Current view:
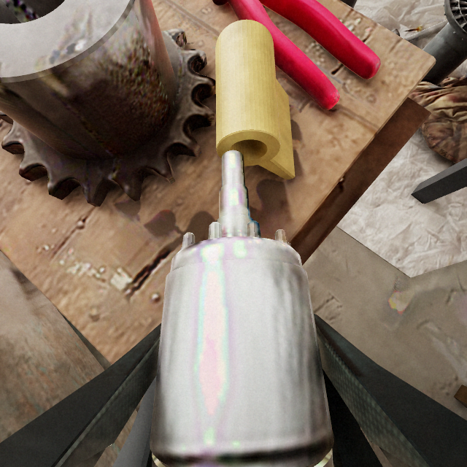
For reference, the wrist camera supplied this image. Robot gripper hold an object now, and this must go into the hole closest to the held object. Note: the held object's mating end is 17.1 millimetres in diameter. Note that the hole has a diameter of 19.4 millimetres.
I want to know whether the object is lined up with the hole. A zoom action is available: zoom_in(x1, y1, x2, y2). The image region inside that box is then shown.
zoom_in(130, 90, 310, 270)
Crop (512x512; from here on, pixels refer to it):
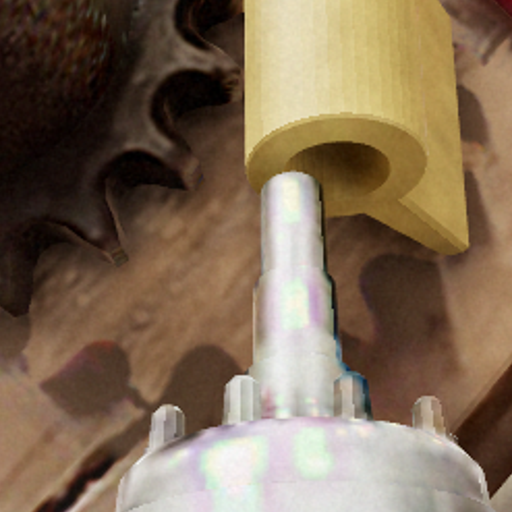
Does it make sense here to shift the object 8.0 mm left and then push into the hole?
Not yet. That move goes the wrong way. Tilt the object's back end 13° farther from the camera, pivoting on its leading end. Shift the object 8.0 mm right. Then guide it straight in.
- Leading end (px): (292, 191)
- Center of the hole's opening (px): (336, 173)
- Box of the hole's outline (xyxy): [282, 141, 390, 201]
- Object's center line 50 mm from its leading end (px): (300, 453)
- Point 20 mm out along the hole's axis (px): (340, 278)
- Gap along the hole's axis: 3.3 mm
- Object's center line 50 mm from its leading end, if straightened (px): (299, 470)
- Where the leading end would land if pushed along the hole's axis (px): (291, 174)
